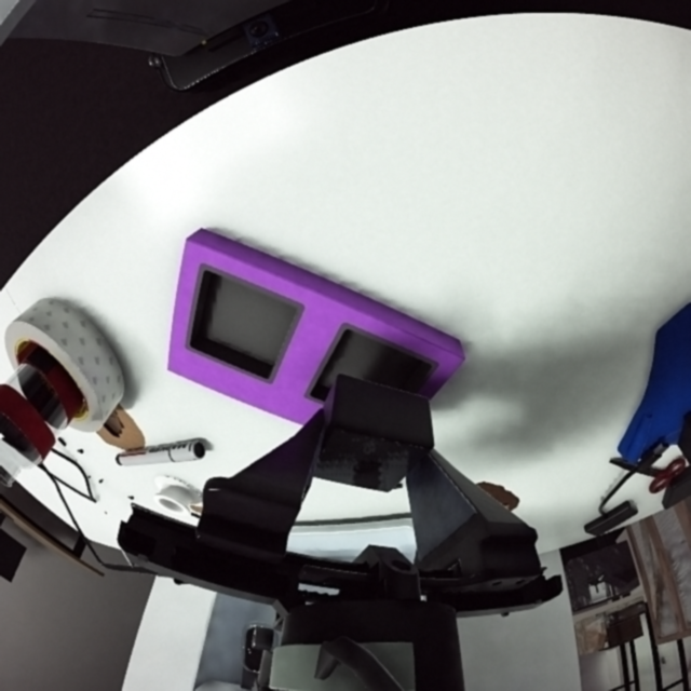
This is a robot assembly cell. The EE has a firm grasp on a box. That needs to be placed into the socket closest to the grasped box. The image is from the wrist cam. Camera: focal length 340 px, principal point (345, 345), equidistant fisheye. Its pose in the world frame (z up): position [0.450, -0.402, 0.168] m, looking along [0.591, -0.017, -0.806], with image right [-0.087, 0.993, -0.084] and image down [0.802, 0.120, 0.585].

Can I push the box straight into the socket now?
Not yet. Swing the box's tail end 3.6° towards the camera, pivoting on its leading end. Turn it 5.8° clockwise, as seen from its tail end. Shift the box 8.2 mm towards the camera. Then guide it straight in.
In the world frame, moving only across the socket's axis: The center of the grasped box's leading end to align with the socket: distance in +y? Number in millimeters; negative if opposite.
-1.3
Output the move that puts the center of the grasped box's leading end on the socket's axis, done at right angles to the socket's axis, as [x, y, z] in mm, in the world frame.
[-8.1, -1.3, 0.0]
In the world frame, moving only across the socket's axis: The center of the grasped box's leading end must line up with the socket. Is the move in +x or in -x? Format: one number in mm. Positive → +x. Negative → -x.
-8.1
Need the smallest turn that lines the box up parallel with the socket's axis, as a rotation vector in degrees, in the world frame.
[1, -4, 0]
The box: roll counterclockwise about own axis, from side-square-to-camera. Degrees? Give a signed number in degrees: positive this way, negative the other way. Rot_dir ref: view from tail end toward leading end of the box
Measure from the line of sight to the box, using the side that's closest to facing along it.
-19.4
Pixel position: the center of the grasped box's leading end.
(367, 414)
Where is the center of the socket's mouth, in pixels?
(368, 381)
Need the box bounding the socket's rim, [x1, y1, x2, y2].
[309, 328, 433, 423]
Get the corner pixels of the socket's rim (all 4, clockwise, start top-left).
(346, 328), (433, 365), (385, 423), (309, 395)
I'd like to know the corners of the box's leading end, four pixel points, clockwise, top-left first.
(338, 370), (430, 396), (390, 448), (312, 429)
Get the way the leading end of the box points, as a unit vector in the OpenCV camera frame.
[0.08, -0.64, 0.77]
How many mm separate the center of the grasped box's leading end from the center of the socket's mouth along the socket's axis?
17.0 mm
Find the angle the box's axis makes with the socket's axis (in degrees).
3.6°
